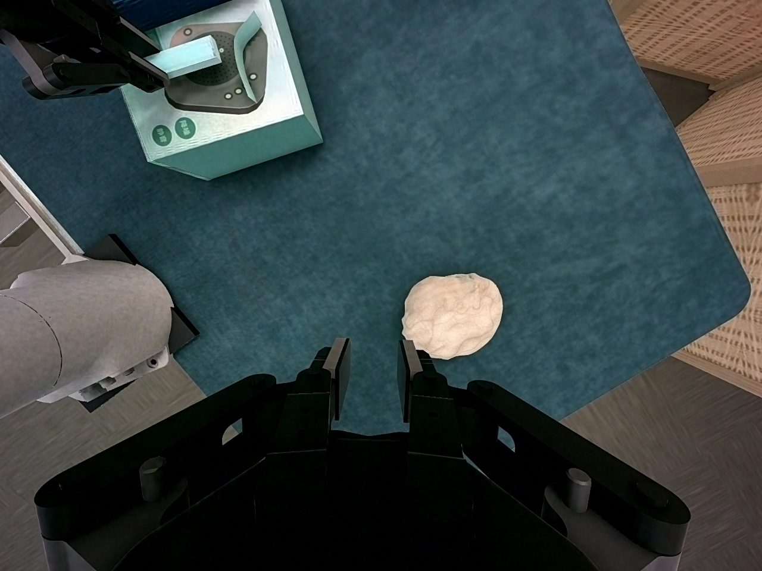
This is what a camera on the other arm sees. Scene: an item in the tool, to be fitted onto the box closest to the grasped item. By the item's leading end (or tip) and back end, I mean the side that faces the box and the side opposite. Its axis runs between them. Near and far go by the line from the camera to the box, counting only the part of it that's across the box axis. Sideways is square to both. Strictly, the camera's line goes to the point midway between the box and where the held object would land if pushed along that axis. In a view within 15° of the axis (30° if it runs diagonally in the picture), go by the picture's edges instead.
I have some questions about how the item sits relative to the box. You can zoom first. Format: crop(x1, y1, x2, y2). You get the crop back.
crop(10, 0, 410, 400)
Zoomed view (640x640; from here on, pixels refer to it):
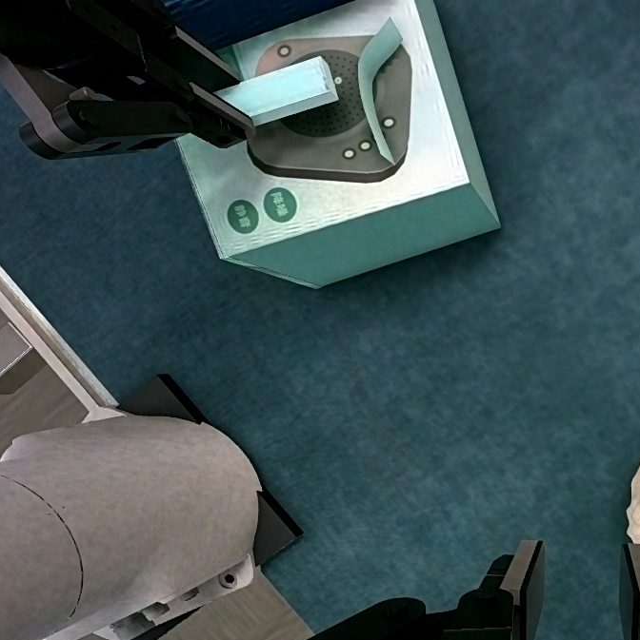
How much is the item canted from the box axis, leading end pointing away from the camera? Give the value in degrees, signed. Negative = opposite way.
-6.3
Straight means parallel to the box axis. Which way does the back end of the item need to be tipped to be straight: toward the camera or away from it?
The back end needs to be tipped toward the camera.
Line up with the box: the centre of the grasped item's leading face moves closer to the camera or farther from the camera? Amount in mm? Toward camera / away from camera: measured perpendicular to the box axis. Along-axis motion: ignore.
12.0 mm closer
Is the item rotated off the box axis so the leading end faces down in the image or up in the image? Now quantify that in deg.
2.8 degrees down
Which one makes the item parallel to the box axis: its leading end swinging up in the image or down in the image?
Up
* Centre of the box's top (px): x=309, y=125
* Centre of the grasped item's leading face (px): x=266, y=104
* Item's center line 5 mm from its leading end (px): x=259, y=99
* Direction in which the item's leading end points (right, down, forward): [0.06, -0.08, 1.00]
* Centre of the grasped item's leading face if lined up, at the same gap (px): x=291, y=109
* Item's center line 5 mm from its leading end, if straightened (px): x=260, y=100
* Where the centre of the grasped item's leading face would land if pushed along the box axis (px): x=286, y=120
